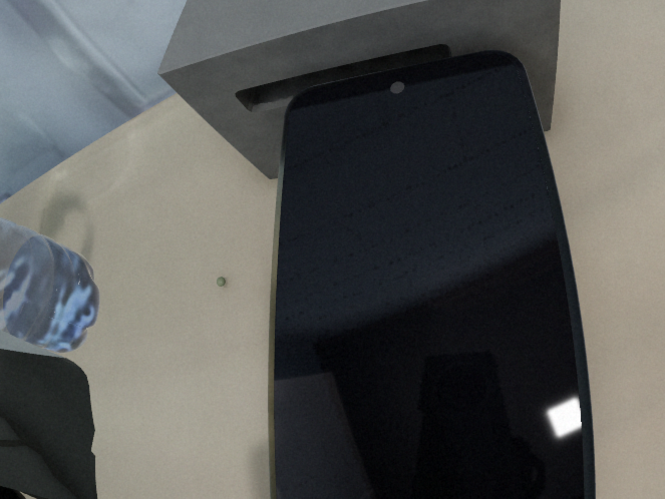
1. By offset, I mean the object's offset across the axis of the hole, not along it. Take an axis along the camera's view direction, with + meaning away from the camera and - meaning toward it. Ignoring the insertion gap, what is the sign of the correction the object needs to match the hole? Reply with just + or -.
+

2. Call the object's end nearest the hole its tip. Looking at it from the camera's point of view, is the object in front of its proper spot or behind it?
front

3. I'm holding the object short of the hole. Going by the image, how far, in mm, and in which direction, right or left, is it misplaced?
20.5 mm, right

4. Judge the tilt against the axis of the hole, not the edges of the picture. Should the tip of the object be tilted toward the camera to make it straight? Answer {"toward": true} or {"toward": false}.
{"toward": false}
